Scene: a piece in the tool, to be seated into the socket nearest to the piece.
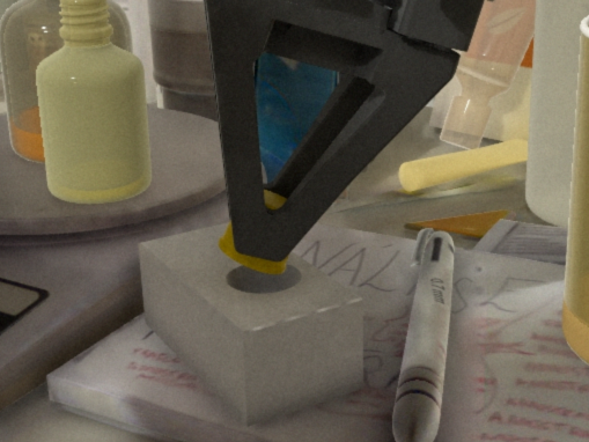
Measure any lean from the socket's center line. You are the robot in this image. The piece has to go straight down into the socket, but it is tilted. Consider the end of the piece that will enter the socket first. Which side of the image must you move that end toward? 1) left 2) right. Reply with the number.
2
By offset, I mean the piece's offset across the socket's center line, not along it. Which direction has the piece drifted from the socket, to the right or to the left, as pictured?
It has drifted to the left.
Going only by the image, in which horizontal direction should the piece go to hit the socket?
Rightward
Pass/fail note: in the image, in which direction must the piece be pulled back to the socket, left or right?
Right
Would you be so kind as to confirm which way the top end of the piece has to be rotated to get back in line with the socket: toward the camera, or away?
Toward
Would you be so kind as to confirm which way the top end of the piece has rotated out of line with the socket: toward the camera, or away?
Away
